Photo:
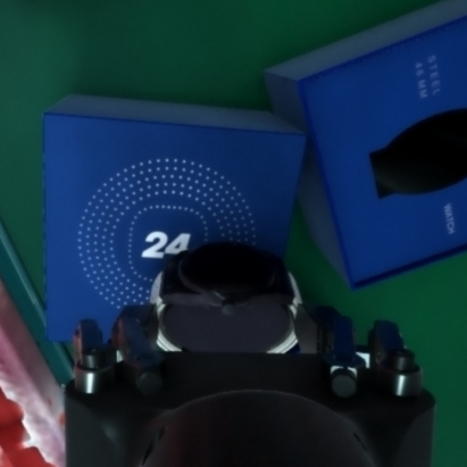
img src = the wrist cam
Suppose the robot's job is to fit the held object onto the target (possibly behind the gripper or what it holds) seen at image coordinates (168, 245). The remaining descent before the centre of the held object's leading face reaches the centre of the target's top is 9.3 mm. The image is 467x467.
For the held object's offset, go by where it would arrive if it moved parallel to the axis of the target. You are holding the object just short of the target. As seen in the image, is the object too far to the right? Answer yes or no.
Yes
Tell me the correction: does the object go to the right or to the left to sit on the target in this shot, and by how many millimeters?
To the left, 28 millimeters
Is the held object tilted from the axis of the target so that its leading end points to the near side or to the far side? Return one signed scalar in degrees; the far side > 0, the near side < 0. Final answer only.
-6
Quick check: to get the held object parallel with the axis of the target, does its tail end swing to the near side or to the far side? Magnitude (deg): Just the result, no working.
6° to the near side
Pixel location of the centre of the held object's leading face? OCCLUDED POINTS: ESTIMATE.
x=224, y=246
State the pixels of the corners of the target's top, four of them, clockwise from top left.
x=41, y=111, x=309, y=134, x=267, y=350, x=45, y=342
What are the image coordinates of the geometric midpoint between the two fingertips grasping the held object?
x=224, y=305
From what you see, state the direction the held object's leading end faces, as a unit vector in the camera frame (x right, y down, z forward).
[0.03, -0.48, 0.88]
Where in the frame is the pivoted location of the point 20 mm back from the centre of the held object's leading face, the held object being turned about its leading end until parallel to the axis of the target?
x=230, y=264
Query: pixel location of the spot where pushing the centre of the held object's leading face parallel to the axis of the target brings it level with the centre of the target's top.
x=221, y=238
